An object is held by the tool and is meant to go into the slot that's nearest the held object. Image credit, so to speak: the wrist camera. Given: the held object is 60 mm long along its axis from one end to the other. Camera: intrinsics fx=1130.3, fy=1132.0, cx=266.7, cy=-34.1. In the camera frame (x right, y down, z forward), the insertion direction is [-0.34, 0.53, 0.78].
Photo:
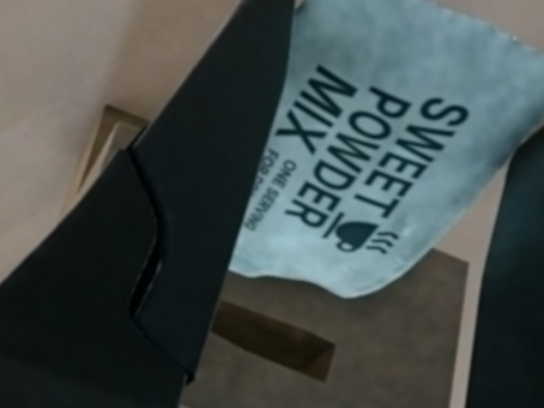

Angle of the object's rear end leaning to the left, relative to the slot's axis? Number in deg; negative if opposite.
-6
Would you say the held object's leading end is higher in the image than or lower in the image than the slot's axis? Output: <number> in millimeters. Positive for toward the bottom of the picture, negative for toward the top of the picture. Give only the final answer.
-3.0
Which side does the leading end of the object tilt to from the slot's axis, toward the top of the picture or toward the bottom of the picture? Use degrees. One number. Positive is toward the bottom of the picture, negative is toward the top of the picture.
7
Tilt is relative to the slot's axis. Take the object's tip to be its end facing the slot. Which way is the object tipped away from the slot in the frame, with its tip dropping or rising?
dropping
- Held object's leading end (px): (237, 263)
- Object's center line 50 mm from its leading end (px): (430, 67)
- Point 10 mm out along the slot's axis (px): (251, 301)
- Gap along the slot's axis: 15.9 mm
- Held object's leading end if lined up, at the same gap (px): (265, 288)
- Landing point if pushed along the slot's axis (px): (203, 297)
